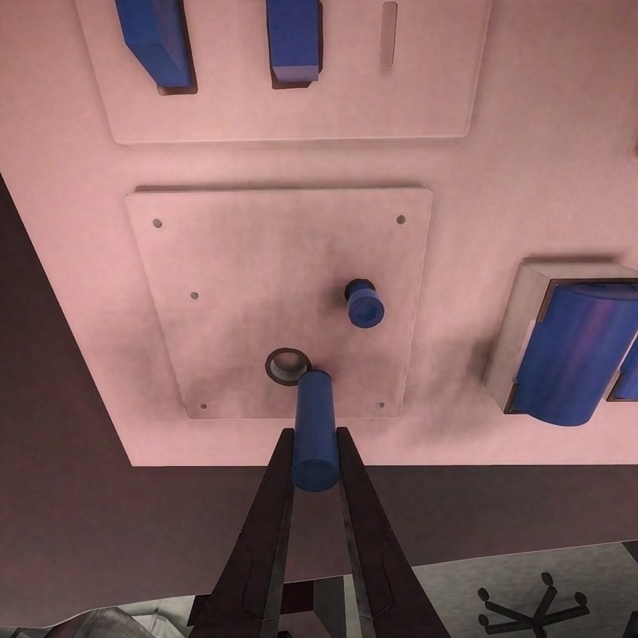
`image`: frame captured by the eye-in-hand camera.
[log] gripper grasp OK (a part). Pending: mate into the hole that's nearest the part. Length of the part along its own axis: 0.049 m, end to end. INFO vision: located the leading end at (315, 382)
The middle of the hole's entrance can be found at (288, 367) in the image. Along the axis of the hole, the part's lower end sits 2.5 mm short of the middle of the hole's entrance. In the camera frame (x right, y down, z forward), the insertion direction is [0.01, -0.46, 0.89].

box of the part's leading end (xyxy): [298, 368, 332, 395]
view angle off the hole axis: 37°
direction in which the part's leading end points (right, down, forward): [-0.01, -0.44, 0.90]
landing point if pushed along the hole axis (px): (315, 379)
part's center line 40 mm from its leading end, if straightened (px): (313, 455)
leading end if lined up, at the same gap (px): (288, 371)

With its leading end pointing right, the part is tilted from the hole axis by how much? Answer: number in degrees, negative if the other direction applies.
-1

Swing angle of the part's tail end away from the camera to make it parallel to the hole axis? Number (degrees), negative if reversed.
+1

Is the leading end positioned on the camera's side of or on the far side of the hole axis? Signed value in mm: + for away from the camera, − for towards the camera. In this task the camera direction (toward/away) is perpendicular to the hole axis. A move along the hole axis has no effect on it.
+5

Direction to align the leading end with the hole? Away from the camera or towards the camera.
towards

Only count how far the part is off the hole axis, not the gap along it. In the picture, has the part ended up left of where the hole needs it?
No

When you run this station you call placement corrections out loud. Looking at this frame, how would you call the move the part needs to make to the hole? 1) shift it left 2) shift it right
1
